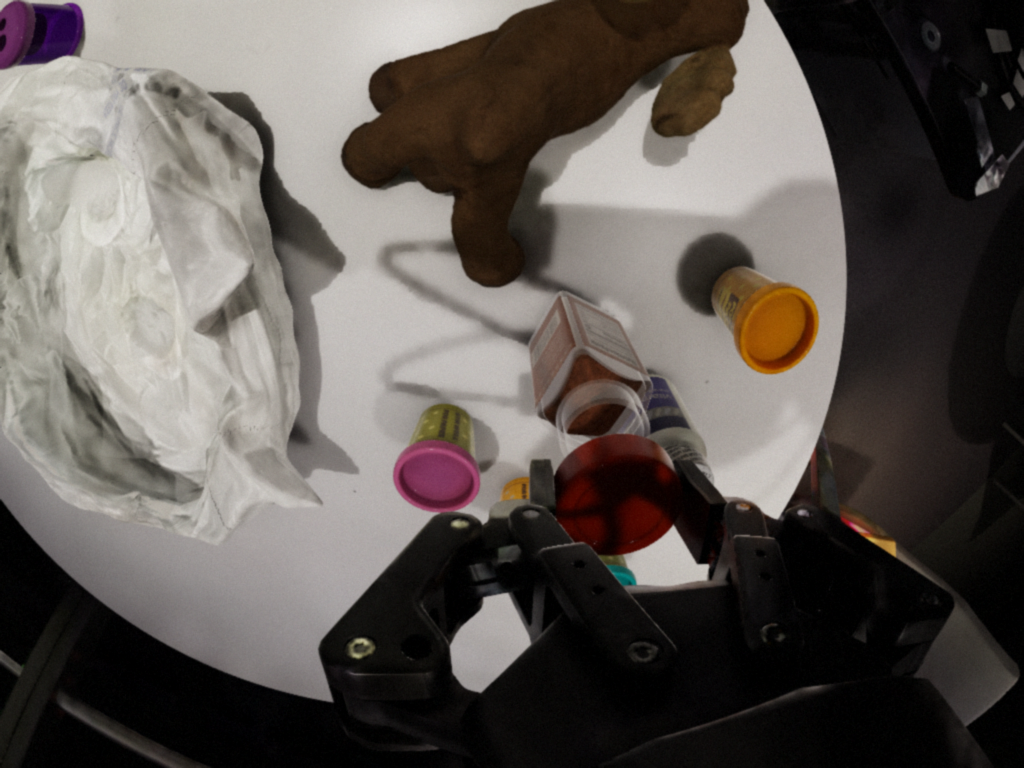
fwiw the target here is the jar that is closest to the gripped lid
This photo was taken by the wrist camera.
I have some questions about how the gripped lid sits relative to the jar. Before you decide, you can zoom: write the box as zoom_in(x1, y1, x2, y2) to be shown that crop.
zoom_in(500, 390, 710, 600)
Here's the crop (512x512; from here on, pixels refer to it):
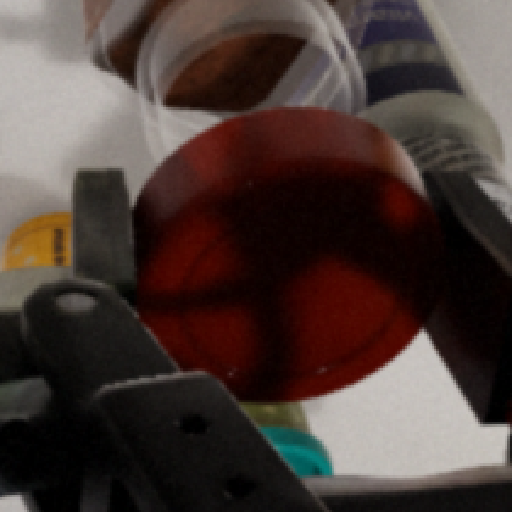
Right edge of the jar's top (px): [366, 84]
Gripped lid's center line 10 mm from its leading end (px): [289, 278]
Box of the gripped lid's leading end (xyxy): [125, 105, 424, 345]
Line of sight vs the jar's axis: 39 degrees
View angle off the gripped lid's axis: 40 degrees
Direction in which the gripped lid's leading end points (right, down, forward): [0.02, -0.44, 0.90]

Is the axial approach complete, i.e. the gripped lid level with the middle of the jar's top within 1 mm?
No
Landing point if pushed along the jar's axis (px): [242, 105]
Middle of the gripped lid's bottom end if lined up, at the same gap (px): [293, 246]

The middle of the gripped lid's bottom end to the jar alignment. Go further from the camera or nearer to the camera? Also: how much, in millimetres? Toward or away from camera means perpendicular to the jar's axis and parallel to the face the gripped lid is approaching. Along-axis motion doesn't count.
3.3 mm further

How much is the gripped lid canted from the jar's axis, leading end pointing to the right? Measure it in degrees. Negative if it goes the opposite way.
0

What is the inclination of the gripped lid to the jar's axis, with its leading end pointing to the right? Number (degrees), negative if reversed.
0

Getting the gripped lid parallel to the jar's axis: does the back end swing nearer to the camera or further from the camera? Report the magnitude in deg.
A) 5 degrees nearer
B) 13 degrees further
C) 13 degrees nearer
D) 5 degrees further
D
